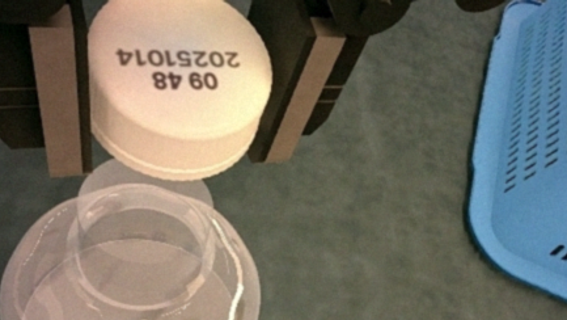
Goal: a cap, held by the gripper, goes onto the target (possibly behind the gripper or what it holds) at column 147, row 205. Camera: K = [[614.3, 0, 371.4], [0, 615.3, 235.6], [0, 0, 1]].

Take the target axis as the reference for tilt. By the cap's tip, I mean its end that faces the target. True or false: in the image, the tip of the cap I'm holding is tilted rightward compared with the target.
False
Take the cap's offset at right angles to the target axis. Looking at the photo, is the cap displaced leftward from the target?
No
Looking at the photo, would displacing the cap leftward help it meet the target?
Yes
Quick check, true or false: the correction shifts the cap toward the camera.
True
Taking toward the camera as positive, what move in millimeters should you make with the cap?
11 mm
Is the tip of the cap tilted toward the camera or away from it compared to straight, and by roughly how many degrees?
Away from the camera, 9.2°
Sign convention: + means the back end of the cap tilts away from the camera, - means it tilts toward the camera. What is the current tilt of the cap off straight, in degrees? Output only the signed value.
-9.2
